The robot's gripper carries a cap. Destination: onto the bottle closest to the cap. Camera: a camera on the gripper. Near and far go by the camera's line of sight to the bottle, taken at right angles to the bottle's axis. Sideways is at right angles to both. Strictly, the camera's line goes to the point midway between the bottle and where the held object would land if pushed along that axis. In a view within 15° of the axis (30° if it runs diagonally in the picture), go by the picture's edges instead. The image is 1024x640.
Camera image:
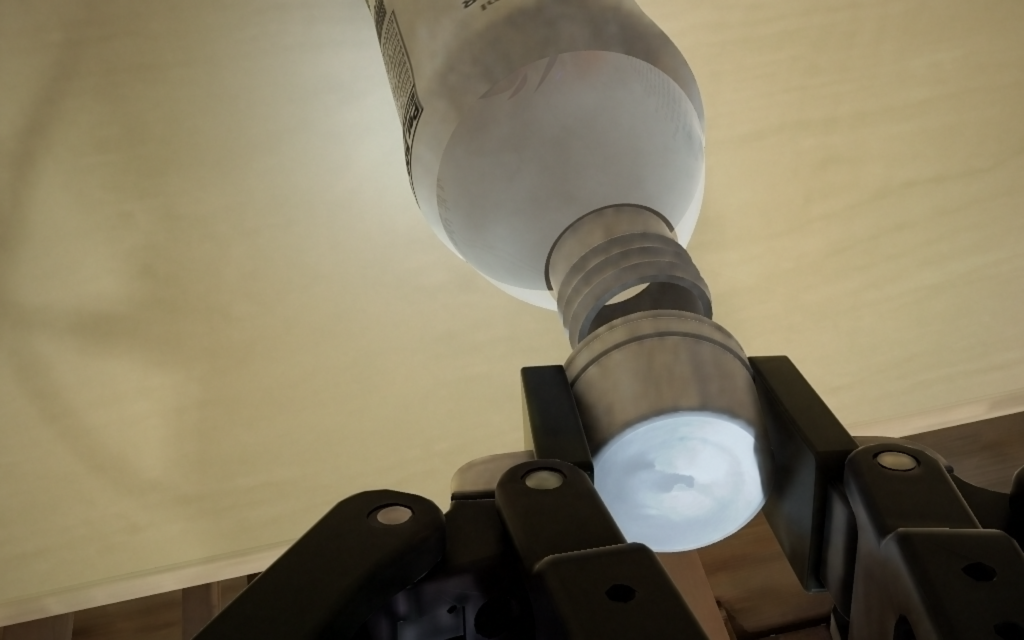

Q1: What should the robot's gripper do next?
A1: Swing the cap's back end 6° to the right and 9° further from the camera, pivoting on its leading end. Move the cap 3.3 mm to the right. Then push it straight on.

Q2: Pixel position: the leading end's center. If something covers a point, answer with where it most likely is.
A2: (652, 389)

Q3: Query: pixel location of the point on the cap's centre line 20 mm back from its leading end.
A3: (675, 471)

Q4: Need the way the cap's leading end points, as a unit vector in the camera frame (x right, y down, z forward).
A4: [-0.05, -0.56, 0.83]

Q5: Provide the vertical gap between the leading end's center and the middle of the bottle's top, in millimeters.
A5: 13.9 mm

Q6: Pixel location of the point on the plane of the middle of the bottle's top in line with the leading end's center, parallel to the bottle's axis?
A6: (628, 337)

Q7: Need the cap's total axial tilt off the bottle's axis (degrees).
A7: 11°
